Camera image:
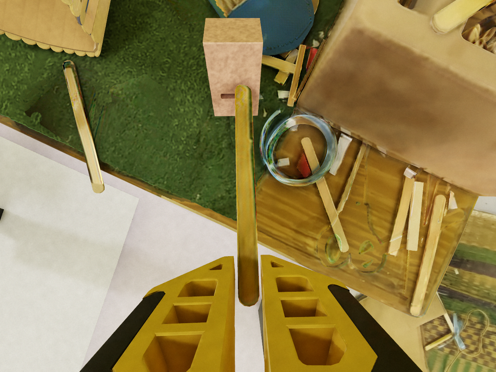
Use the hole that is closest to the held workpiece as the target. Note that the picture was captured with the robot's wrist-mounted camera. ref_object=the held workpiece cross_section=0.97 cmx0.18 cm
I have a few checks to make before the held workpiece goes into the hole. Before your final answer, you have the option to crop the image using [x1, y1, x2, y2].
[180, 50, 280, 150]
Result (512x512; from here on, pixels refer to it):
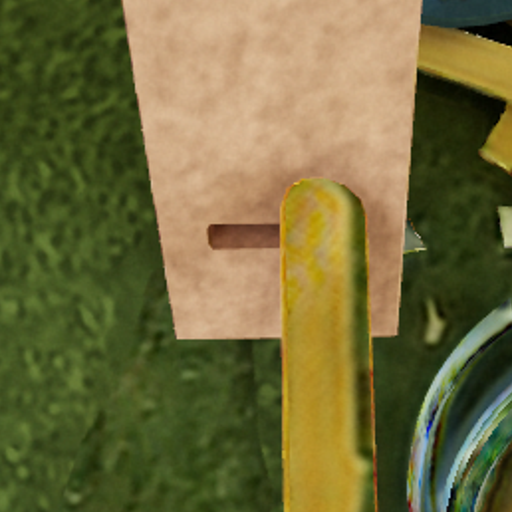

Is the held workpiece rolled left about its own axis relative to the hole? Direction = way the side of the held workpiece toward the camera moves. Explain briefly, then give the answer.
Across its leading end, its midline runs from (291, 176) to (353, 185)
Matched to the hole, that would run from (290, 180) to (354, 180)
So it's rolled about 12° right
Answer: No

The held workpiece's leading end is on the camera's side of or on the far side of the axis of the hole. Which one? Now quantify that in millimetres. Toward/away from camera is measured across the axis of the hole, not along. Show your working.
Leading end at (322, 180), hole at (255, 236)
Gap along the axis ≈ 2.8 mm
Pushed straight in, it lands at (322, 164)
Its miss has a component of 71.6 px towards the camera
Scale that way ≈ 7.68 px/mm
Offset = 71.6 / 7.68 = 9.3 mm
Answer: Camera's side, 9.3 mm

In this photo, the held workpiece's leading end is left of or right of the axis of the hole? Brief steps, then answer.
Leading end at (322, 180), hole at (255, 236)
Gap along the axis ≈ 2.8 mm
Pushed straight in, it lands at (322, 164)
Its miss has a component of 68.1 px right
Scale that way ≈ 8.61 px/mm
Offset = 68.1 / 8.61 = 7.9 mm
Answer: Right

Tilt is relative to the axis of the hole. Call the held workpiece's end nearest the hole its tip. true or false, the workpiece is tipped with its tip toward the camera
true

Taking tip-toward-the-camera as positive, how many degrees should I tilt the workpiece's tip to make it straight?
-16 degrees

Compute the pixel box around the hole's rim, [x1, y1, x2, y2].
[206, 223, 302, 249]

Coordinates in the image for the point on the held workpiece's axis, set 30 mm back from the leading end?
(329, 427)

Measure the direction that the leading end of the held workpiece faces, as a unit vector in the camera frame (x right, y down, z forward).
[-0.03, -0.97, 0.23]

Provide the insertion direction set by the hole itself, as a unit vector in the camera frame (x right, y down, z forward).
[-0.04, -0.88, 0.48]

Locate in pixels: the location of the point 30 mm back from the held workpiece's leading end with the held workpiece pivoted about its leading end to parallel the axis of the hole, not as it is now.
(331, 377)

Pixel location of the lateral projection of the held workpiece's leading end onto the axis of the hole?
(255, 251)
